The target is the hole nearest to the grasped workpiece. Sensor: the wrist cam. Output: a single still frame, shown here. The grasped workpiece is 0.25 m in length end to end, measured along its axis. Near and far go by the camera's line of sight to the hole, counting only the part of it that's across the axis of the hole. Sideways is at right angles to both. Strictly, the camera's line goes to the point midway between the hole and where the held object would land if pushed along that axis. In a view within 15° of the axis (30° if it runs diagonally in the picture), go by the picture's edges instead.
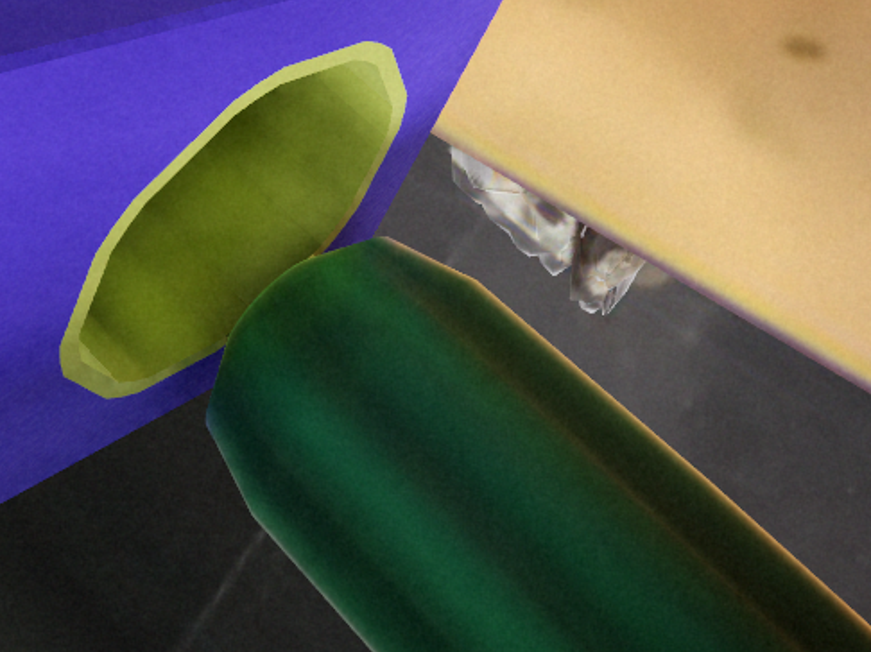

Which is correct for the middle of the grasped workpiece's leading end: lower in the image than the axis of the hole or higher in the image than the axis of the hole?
lower

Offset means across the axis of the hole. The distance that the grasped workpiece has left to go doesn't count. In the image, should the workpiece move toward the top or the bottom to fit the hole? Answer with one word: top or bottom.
top

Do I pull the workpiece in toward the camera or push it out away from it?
Pull it in toward the camera, 11.4 mm.

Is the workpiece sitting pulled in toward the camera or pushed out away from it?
Pushed out away from the camera, 11.4 mm.

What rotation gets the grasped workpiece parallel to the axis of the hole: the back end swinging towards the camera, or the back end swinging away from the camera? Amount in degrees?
towards, 1.3 degrees
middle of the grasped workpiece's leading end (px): (275, 308)
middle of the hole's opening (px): (245, 227)
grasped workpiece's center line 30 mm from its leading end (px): (587, 615)
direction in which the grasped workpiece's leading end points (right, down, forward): [-0.69, -0.63, 0.36]
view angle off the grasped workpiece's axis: 72.5 degrees
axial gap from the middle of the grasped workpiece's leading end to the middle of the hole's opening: 0.0016 m
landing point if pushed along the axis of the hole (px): (261, 294)
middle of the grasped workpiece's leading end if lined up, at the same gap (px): (261, 242)
